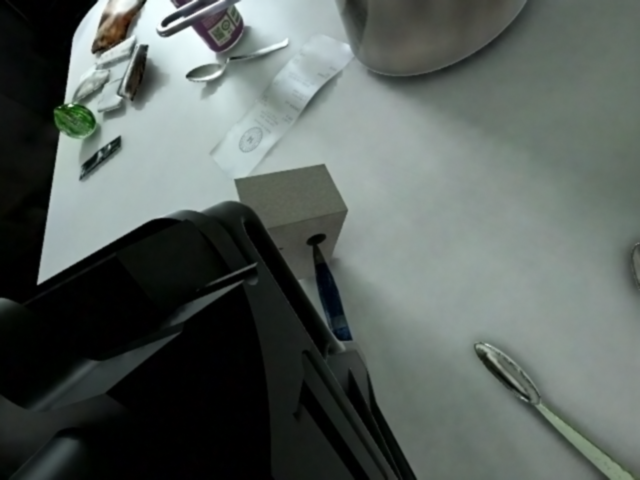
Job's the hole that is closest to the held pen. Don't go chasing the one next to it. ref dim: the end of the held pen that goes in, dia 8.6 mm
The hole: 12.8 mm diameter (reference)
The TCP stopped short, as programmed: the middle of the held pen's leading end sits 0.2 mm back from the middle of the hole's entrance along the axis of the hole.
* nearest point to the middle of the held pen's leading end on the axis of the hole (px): [316, 240]

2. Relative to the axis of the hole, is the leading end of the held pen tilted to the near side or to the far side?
near side

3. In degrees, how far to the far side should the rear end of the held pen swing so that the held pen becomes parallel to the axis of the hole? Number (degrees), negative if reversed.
-4
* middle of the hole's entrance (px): [316, 239]
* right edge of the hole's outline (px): [326, 235]
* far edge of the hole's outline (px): [318, 244]
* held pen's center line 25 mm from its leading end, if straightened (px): [329, 280]

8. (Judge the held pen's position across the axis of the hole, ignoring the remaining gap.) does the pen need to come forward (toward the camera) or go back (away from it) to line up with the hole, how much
forward, 3.5 mm

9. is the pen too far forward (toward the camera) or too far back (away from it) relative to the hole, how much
too far back, 3.5 mm
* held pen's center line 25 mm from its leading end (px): [325, 282]
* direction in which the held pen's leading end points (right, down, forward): [-0.27, -0.89, 0.38]

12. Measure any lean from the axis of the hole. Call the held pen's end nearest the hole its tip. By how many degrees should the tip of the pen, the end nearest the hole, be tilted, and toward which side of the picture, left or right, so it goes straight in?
6° to the left

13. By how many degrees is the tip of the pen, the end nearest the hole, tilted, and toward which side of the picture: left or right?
6° to the right
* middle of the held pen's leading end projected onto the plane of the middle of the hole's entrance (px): [314, 243]
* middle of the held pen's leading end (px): [314, 243]
